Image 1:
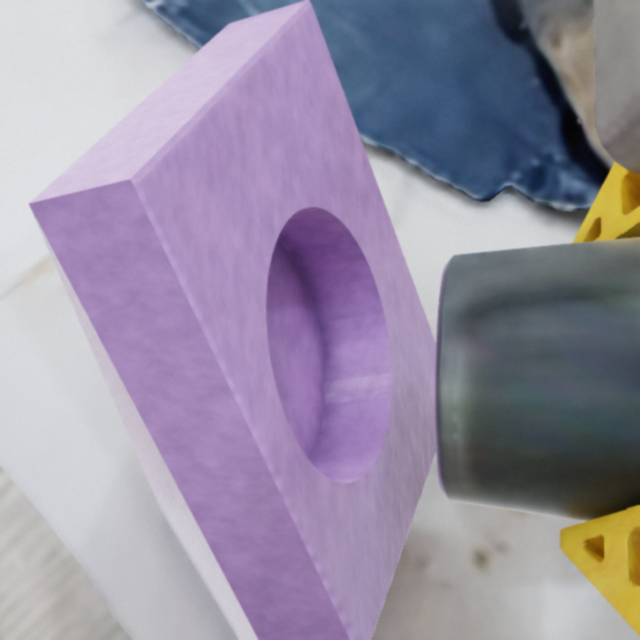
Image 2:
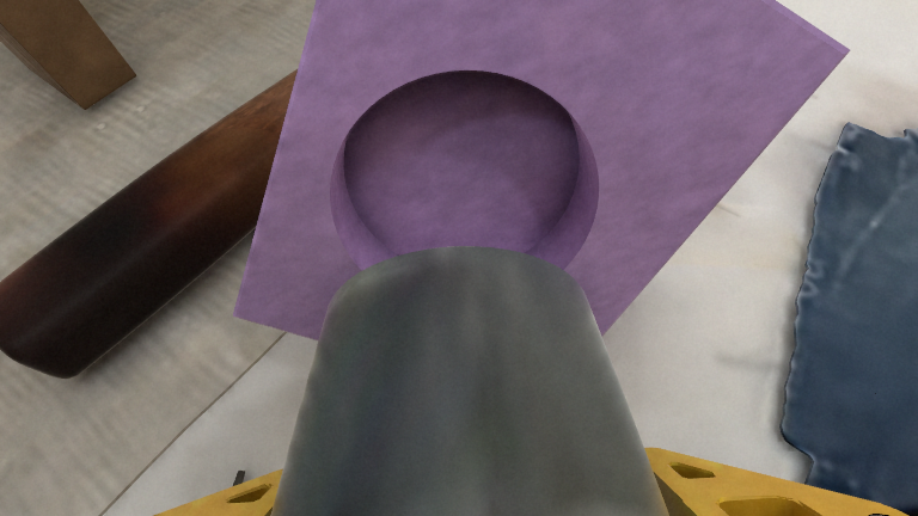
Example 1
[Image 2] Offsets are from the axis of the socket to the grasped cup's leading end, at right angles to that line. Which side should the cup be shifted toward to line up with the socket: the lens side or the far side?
the lens side
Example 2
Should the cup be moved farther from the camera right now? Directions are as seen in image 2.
No
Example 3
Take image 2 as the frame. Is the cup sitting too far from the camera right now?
Yes
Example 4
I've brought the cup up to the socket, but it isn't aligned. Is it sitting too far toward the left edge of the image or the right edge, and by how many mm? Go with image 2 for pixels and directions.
The left edge, 3 mm
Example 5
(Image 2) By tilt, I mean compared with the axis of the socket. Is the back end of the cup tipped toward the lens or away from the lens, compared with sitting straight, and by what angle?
Away from the lens, 17°
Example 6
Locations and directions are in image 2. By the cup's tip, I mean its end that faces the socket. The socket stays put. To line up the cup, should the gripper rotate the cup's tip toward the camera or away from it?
Rotate the tip 17° away from the camera.
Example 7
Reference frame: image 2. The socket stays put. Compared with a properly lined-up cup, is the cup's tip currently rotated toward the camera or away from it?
The tip is rotated 17° toward the camera.
